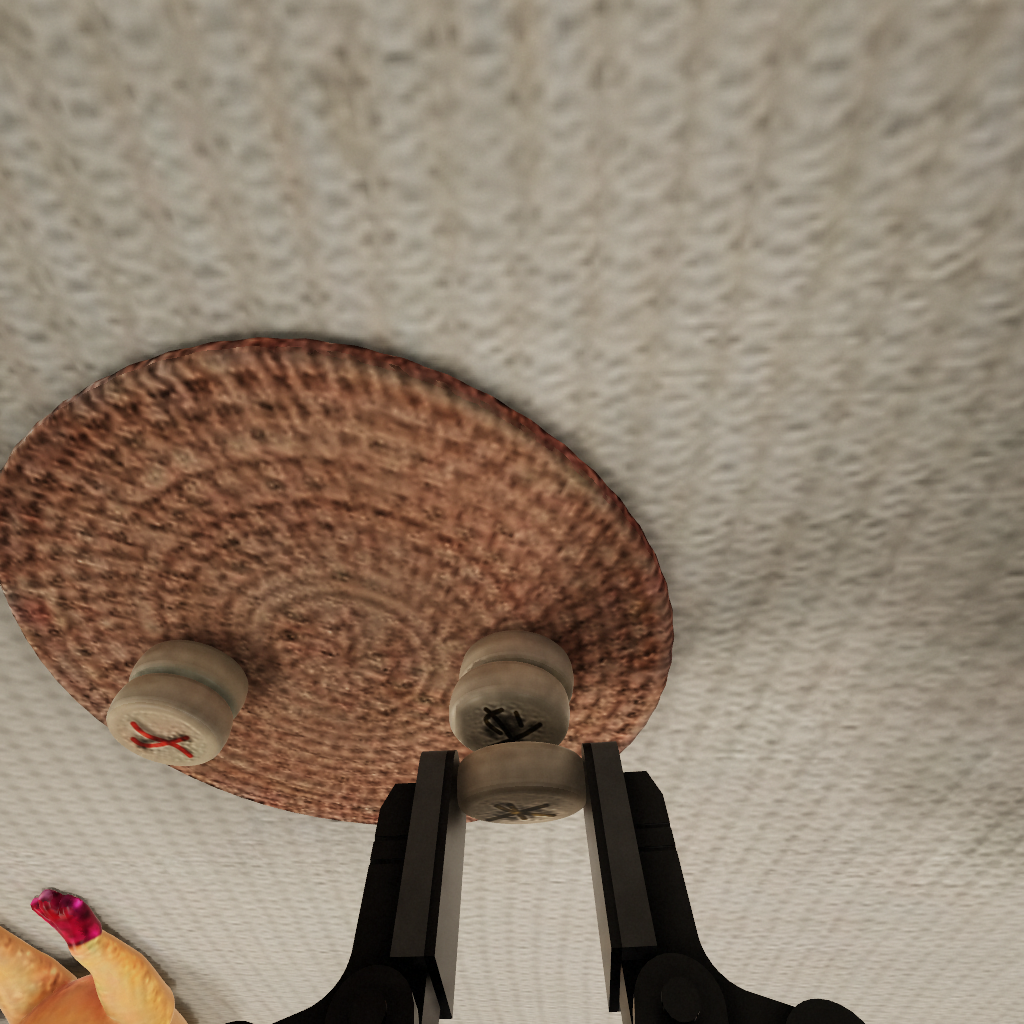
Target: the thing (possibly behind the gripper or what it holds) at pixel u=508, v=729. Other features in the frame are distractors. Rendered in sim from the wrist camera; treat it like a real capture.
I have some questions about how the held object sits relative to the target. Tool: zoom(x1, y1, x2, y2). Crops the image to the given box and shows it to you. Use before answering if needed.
zoom(380, 600, 650, 870)
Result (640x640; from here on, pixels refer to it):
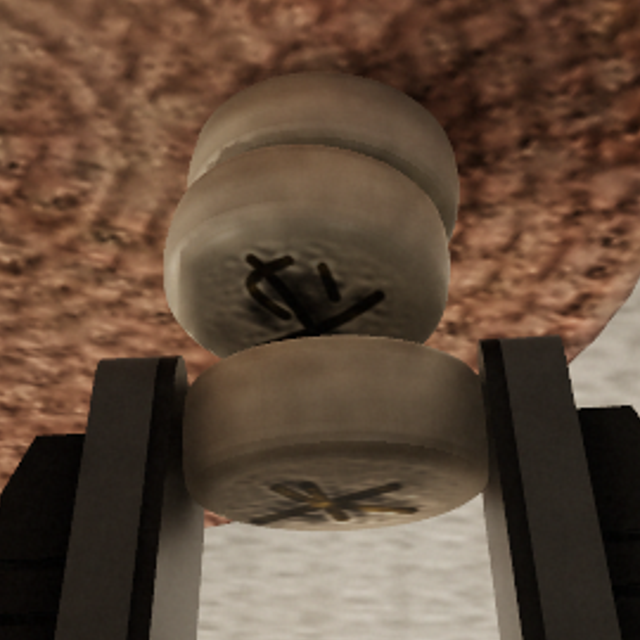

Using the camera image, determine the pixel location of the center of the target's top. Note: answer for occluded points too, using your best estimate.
x=304, y=307

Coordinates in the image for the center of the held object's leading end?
x=334, y=384

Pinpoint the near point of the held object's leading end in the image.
x=341, y=328

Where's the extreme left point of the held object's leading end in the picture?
x=185, y=387

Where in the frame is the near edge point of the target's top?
x=307, y=218

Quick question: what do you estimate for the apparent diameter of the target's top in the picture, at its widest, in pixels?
280 px

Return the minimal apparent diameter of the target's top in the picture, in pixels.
166 px

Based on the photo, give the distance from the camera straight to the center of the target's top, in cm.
14.0 cm

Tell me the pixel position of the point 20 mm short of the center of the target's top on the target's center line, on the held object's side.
x=290, y=529

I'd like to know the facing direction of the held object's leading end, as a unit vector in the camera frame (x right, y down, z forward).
[-0.02, -0.76, 0.65]

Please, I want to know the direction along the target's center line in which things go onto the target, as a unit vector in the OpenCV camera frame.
[0.05, -0.59, 0.80]

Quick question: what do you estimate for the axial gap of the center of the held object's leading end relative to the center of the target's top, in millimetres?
7.1 mm

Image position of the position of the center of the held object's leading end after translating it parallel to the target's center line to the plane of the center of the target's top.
x=337, y=312

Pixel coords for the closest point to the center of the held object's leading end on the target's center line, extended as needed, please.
x=299, y=380

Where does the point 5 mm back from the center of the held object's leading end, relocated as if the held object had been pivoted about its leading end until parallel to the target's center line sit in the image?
x=332, y=439

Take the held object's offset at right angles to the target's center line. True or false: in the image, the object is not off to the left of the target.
True

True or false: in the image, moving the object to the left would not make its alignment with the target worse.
True

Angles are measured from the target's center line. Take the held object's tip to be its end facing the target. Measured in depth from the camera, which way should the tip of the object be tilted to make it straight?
Away from the camera

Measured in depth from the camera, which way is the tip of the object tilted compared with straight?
Toward the camera

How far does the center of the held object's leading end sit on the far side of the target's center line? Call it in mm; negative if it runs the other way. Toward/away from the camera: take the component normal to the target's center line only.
0.3

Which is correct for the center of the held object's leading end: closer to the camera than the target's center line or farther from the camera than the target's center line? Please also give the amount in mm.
Farther, 0.3 mm

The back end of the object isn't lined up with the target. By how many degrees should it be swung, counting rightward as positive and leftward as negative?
-5°

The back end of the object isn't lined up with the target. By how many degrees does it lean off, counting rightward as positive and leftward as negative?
+5°
